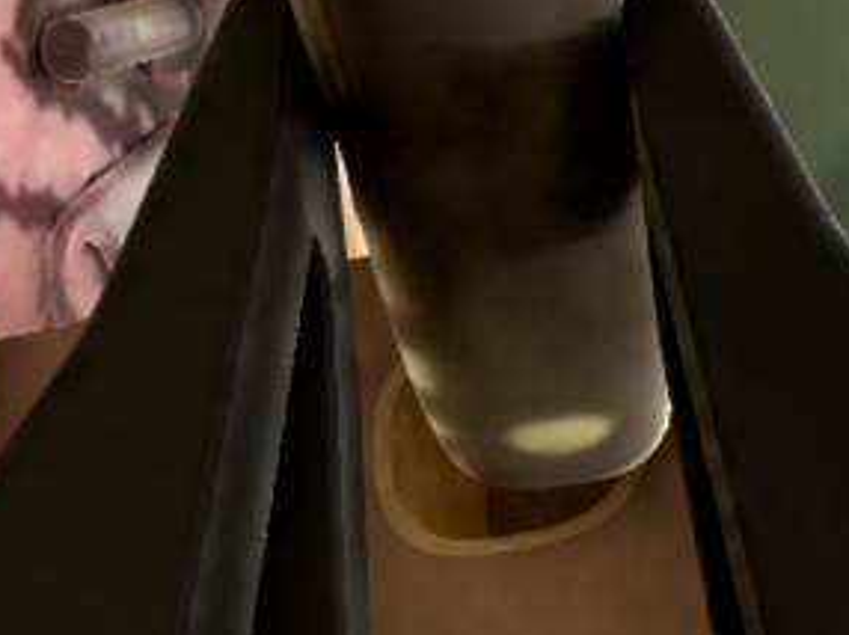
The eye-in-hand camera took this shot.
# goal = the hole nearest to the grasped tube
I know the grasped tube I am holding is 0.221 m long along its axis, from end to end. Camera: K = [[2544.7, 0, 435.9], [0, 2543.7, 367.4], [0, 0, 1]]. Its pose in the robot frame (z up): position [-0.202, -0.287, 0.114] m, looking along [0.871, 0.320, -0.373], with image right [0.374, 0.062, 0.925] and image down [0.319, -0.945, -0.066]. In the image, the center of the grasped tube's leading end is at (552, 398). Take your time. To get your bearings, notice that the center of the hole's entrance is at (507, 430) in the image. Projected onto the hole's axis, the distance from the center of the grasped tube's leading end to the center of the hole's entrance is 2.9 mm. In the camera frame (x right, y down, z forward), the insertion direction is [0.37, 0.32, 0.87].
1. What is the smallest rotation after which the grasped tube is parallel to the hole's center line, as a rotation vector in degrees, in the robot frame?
[0, -15, 1]
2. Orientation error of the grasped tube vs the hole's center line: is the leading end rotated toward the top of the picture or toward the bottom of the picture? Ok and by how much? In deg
0°
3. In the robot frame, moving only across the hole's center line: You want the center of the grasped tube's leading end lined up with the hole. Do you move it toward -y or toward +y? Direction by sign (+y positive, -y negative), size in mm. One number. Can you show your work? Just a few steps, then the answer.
Move to the right ≈ -4.9 mm, along [0.00, 0.07, 1.00]
Move toward the bottom of the picture ≈ 1.2 mm, along [0.00, -1.00, 0.07]
y: -4.9 × 0.07 + 1.2 × -1.0 = -1.5 mm
=> -1.5
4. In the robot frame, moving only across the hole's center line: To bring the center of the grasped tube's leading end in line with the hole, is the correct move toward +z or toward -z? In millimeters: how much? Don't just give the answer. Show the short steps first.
Move to the right ≈ -4.9 mm, along [0.00, 0.07, 1.00]
Move toward the bottom of the picture ≈ 1.2 mm, along [0.00, -1.00, 0.07]
z: -4.9 × 1.0 + 1.2 × 0.07 = -4.8 mm
=> 4.8 mm -z
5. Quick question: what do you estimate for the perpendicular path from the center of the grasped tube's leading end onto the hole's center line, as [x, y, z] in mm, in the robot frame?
[0.0, -1.5, -4.8]
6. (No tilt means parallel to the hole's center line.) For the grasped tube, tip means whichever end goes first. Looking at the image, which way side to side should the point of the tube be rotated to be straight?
Right
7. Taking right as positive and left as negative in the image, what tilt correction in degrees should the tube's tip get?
15°
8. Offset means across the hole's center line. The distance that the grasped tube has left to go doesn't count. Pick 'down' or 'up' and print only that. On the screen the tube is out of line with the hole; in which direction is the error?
up
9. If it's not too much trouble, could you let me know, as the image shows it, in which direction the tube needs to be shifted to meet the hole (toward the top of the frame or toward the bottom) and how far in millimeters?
Toward the bottom of the frame, 1.2 mm
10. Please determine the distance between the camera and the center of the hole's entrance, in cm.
20.4 cm
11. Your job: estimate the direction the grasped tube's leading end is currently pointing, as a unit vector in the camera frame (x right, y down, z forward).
[0.12, 0.35, 0.93]
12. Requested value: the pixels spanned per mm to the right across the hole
11.8
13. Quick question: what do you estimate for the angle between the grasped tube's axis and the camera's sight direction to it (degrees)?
20
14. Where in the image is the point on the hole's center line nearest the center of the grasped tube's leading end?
(494, 420)
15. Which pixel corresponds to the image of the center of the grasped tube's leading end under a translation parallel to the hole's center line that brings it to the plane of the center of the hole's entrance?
(564, 409)
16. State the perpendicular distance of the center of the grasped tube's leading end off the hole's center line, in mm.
5.0
